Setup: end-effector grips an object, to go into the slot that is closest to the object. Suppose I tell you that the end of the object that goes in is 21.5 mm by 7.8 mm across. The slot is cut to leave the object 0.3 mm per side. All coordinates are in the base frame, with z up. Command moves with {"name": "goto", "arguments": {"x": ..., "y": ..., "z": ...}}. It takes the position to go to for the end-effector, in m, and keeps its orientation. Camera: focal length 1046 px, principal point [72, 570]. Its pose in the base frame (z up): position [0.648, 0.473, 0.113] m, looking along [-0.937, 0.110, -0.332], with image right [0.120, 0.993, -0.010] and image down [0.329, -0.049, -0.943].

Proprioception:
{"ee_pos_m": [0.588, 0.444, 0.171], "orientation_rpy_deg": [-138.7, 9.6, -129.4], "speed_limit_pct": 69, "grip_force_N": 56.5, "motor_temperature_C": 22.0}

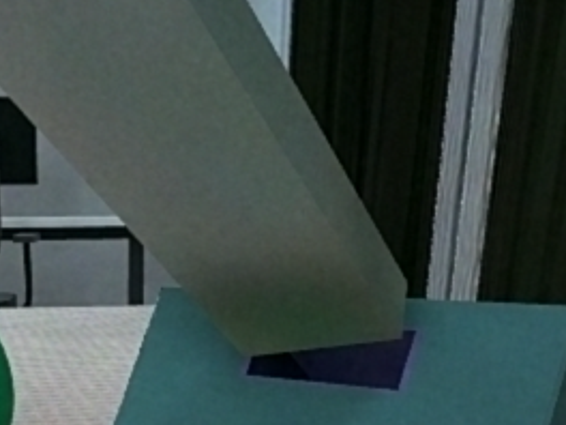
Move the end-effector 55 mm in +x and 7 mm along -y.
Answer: {"name": "goto", "arguments": {"x": 0.643, "y": 0.437, "z": 0.171}}
